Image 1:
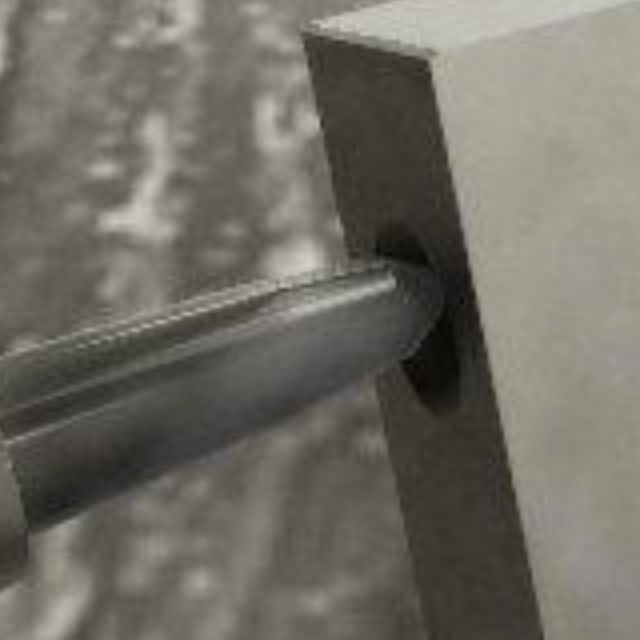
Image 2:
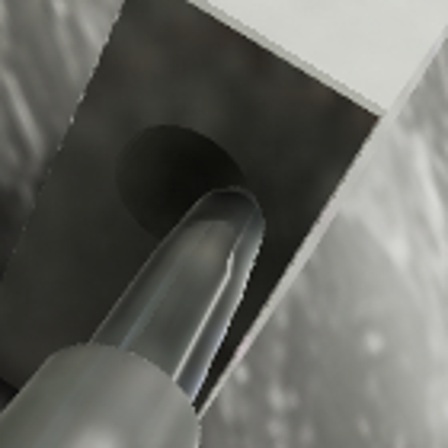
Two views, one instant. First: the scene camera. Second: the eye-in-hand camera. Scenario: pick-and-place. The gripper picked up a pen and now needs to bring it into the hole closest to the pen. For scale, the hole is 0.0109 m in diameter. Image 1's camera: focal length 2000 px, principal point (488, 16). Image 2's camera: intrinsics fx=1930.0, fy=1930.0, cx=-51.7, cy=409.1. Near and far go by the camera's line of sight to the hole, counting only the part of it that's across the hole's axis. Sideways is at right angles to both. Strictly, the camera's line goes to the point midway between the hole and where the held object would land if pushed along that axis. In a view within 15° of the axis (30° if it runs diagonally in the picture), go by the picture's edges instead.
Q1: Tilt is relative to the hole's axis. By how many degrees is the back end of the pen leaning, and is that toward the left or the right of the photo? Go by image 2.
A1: 4°, toward the right.
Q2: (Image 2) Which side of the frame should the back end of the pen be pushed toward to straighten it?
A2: Left
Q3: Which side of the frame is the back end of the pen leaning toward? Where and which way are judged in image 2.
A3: Right
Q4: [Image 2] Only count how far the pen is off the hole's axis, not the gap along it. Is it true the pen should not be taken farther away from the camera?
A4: No
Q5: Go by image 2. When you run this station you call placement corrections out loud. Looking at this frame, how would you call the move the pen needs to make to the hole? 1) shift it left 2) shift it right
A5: 1
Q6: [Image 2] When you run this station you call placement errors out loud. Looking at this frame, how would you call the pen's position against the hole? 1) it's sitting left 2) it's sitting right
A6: 2
